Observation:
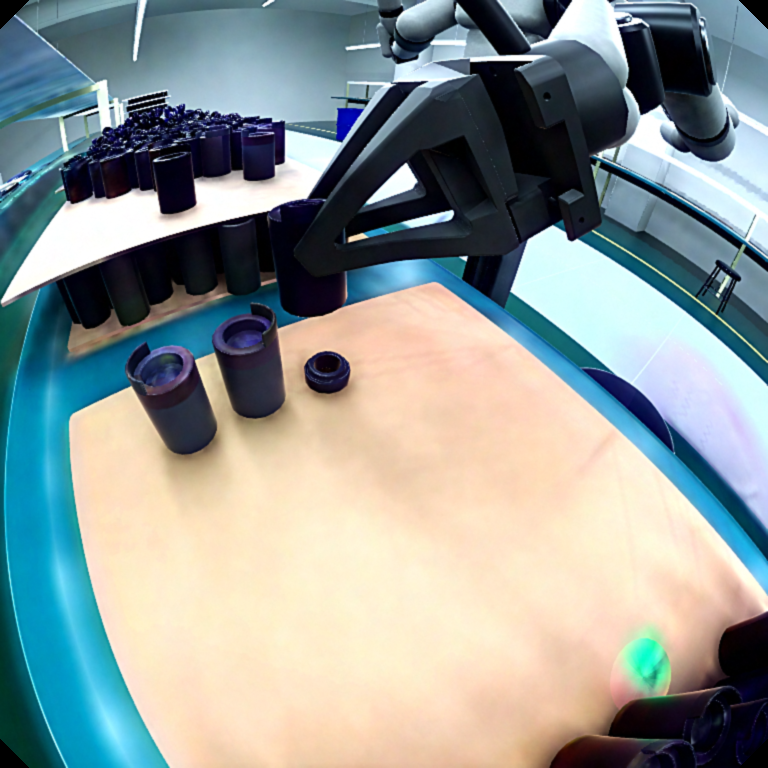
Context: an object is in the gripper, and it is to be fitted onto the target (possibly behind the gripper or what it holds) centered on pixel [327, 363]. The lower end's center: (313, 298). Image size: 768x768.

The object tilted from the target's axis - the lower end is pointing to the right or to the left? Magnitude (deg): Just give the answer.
4° right
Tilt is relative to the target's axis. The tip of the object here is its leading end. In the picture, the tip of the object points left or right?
right
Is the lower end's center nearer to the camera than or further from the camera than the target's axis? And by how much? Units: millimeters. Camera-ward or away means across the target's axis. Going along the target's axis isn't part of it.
0.9 mm nearer
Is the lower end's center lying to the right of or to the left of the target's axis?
left
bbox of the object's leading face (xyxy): [280, 282, 346, 318]
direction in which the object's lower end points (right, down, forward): [-0.03, 0.69, 0.72]
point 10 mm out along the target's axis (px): (327, 348)
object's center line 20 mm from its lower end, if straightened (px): (313, 259)
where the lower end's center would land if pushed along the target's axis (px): (316, 364)
